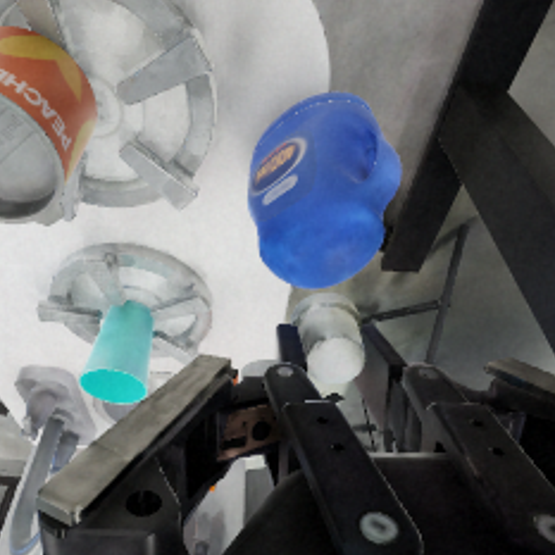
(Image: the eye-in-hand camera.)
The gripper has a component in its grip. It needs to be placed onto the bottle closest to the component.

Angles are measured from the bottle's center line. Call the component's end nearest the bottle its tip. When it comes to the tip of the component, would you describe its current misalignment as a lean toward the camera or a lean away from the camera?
Away

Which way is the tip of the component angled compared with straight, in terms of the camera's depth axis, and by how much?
Away from the camera, 20.0°

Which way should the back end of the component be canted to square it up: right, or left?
It should be canted left.

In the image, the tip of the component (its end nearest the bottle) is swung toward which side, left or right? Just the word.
left

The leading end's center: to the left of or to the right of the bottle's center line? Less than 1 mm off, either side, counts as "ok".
left
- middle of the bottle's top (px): [328, 272]
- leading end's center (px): [323, 322]
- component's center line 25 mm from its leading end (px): [336, 361]
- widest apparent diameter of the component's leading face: 70 px
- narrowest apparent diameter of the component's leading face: 58 px
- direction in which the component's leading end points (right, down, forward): [0.03, -0.46, 0.89]
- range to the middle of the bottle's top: 18.6 cm
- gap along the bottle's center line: 25 mm
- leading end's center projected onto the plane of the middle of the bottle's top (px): [318, 274]
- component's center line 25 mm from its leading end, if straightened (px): [330, 380]
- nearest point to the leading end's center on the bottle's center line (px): [334, 320]
